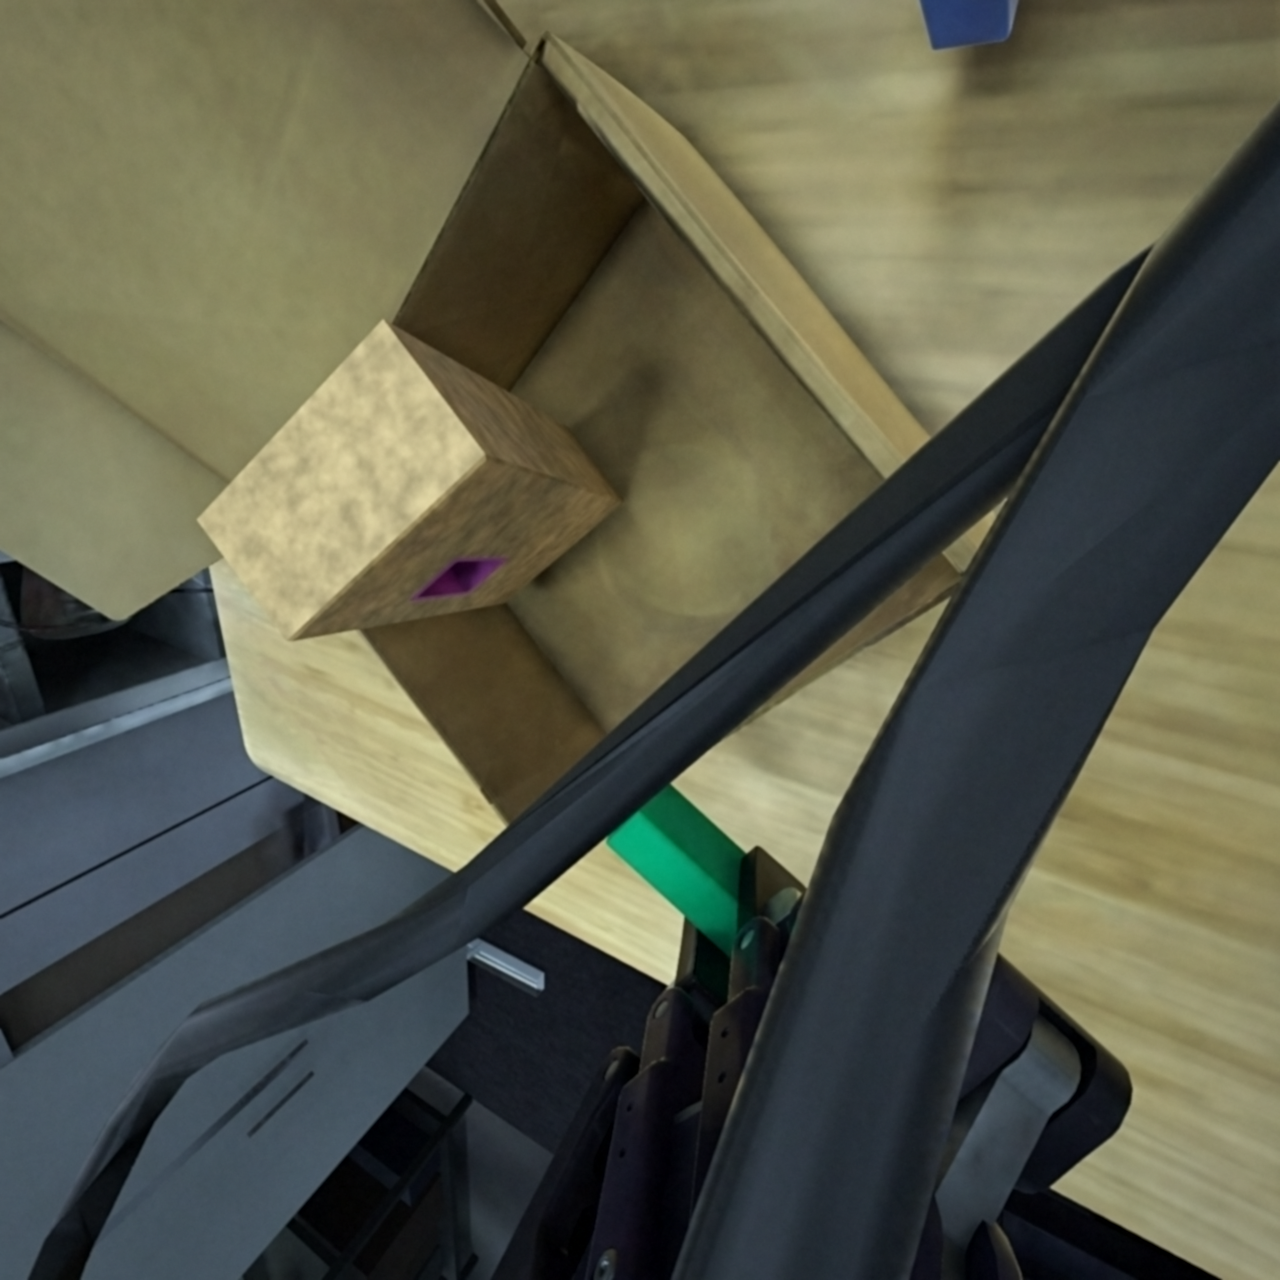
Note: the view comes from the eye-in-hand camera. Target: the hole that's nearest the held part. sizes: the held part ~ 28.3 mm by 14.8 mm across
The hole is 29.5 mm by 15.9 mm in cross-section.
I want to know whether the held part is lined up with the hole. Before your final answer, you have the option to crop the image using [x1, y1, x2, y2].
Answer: [150, 470, 790, 1110]
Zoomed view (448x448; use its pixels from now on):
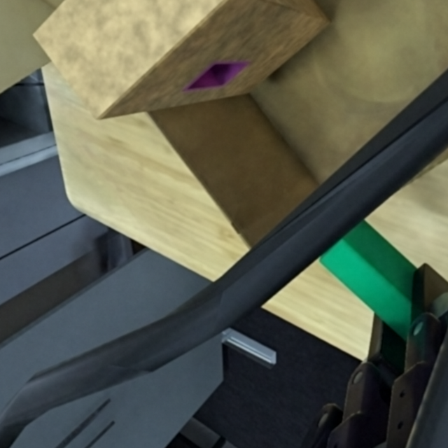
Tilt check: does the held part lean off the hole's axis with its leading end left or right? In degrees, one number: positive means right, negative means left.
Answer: -10
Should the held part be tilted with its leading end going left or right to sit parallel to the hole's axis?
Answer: Right
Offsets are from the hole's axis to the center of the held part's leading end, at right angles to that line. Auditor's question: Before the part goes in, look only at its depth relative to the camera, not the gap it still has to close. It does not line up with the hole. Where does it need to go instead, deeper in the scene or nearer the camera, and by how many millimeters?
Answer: Nearer the camera, 4.8 mm
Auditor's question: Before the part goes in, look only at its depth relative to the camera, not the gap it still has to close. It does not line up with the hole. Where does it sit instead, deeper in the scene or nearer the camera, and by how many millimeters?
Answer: Deeper in the scene, 4.8 mm
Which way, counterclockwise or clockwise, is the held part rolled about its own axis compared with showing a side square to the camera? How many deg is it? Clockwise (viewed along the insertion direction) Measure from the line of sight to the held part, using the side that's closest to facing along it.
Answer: 28 degrees counterclockwise
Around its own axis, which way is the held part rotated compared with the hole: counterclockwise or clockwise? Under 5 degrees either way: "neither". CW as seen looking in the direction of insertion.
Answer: neither
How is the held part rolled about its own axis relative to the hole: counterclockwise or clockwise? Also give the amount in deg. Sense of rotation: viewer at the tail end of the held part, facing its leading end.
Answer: 2 degrees counterclockwise
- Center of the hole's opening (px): (219, 75)
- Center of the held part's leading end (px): (336, 233)
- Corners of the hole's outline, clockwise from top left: (186, 89), (214, 64), (247, 63), (222, 85)
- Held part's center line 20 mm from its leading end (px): (371, 265)
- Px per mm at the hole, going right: 2.4
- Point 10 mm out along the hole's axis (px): (233, 94)
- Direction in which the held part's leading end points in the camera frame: [-0.74, -0.68, -0.01]
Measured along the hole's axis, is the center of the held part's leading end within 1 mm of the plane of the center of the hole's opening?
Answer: No
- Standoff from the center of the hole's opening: 82.6 mm
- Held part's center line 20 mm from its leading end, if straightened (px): (365, 271)
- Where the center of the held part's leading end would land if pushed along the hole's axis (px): (220, 78)
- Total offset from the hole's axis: 4.8 mm
